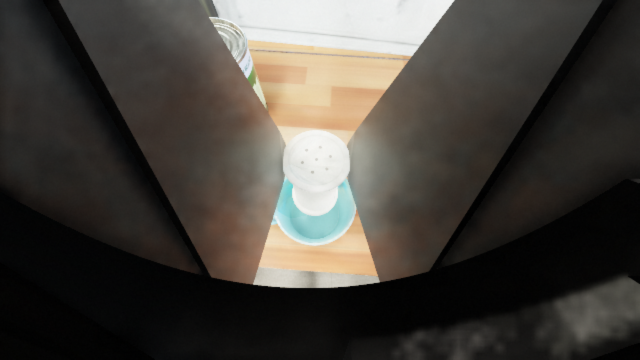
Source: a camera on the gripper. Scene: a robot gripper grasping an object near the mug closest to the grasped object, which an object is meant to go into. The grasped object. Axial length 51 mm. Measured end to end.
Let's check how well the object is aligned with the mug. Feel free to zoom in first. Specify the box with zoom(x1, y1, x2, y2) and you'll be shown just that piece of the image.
zoom(240, 150, 380, 290)
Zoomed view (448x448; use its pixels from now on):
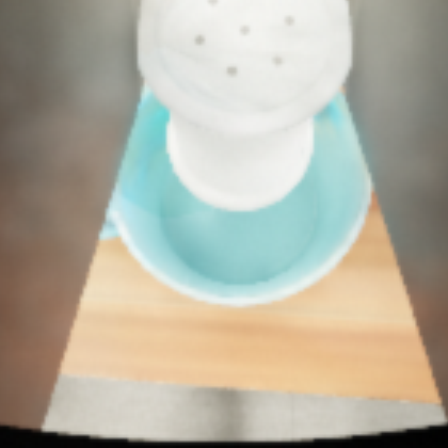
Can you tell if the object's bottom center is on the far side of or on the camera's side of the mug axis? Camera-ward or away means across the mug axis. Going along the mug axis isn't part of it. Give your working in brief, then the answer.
Bottom at (240, 140), mug at (239, 165)
Gap along the axis ≈ 10.3 mm
Pushed straight in, it lands at (240, 155)
Its miss has a component of 10.2 px away from the camera
Scale that way ≈ 4.36 px/mm
Offset = 10.2 / 4.36 = 2.3 mm
Final answer: Far side
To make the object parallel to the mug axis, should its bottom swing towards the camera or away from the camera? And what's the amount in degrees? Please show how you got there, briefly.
Bottom at (240, 140)
50 mm back along its center line: (244, 31)
If it were straight, that would be at (237, 26)
The difference has a component of 5.1 px towards the camera
At about 6.51 px/mm, that's 5.1 / 6.51 = 0.8 mm
Its back end leans asin(0.8 / 50) = 1° that way, so its bottom points away from the camera
Final answer: Towards, 1°
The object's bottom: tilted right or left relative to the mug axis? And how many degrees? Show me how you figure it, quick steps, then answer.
Bottom at (240, 140)
50 mm back along its center line: (244, 31)
If it were straight, that would be at (237, 26)
The difference has a component of 7.3 px right
At about 7.33 px/mm, that's 7.3 / 7.33 = 1.0 mm
Its back end leans asin(1.0 / 50) = 1° that way, so its bottom points left
Final answer: Left, 1°
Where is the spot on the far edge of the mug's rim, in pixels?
(236, 51)
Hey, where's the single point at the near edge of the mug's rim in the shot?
(243, 296)
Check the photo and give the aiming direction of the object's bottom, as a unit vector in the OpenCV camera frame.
[-0.03, 0.36, 0.93]
